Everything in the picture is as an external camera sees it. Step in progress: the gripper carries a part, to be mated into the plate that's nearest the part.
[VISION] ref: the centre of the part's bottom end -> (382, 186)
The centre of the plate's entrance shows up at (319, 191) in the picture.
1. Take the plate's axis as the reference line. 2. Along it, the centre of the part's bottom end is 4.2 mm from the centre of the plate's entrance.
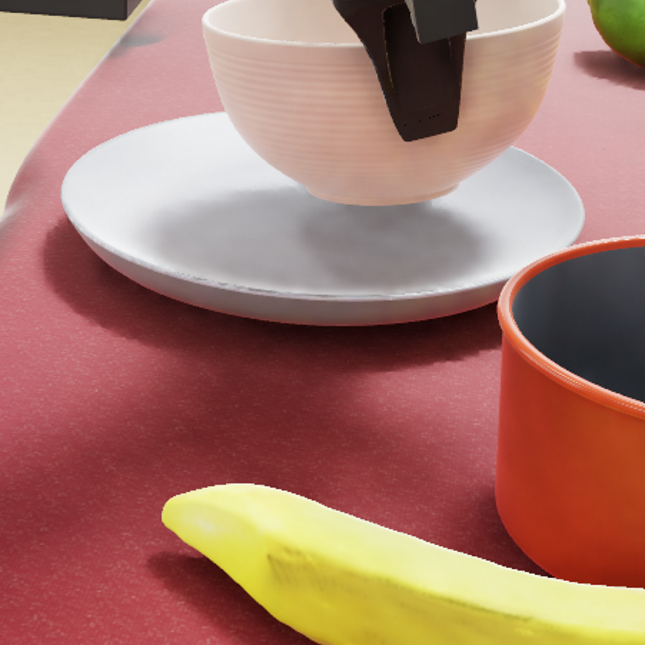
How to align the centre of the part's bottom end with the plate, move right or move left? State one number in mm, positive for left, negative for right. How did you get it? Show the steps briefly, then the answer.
Lower end at (382, 186), plate at (319, 191)
Gap along the axis ≈ 4.2 mm
Pushed straight in, it lands at (382, 195)
Its miss has a component of 62.9 px right
Scale that way ≈ 2.38 px/mm
Offset = 62.9 / 2.38 = 26.4 mm
=> +26.4

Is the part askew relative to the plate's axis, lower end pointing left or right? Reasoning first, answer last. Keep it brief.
Lower end at (382, 186)
30 mm back along its center line: (380, 116)
If it were straight, that would be at (388, 118)
The difference has a component of 7.4 px left
At about 2.43 px/mm, that's 7.4 / 2.43 = 3.0 mm
Its rear end leans asin(3.0 / 30) = 6° that way, so its lower end points right
=> right
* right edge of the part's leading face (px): (460, 182)
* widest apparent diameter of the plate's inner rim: 507 px
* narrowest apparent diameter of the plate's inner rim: 182 px
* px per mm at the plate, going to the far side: 0.8
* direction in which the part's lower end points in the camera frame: [0.08, 0.94, 0.34]
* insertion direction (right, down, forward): [-0.01, 0.90, 0.44]
